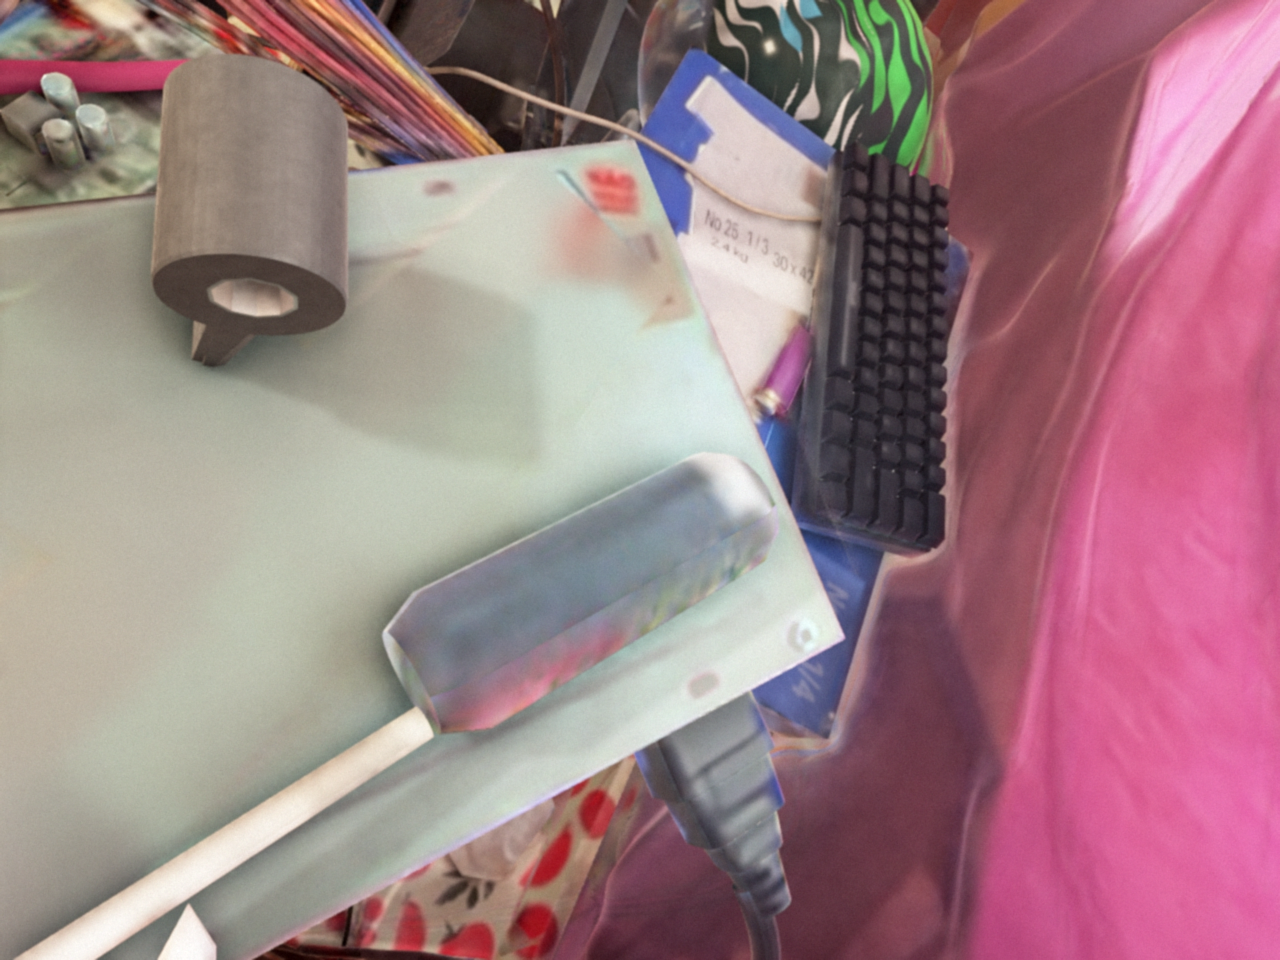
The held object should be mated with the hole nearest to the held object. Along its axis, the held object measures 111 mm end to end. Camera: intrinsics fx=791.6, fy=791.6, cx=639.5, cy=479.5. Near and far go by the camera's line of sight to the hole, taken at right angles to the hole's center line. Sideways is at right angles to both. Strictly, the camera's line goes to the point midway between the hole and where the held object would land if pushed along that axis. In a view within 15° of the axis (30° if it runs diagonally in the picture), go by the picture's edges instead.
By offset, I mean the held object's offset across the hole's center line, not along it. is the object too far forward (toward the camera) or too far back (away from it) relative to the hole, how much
too far back, 5 mm
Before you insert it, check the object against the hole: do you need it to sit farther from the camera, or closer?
Closer
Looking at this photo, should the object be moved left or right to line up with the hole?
It should be moved right.
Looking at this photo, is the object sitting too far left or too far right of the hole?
It's sitting too far left.
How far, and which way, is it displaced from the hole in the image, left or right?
4 mm left
